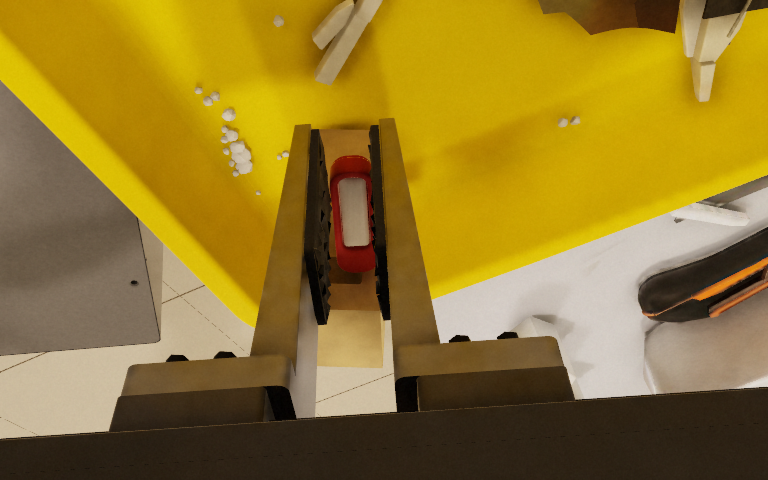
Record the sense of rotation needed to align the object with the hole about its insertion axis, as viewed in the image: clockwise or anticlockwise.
clockwise

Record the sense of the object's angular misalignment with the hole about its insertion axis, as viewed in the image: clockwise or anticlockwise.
anticlockwise

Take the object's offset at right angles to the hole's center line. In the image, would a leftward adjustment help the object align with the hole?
Yes

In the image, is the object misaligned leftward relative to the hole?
No

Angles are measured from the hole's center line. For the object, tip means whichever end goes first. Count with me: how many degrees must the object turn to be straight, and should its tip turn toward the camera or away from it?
3.3 degrees, away from the camera.

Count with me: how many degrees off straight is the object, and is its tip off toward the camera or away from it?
3.3 degrees, toward the camera.
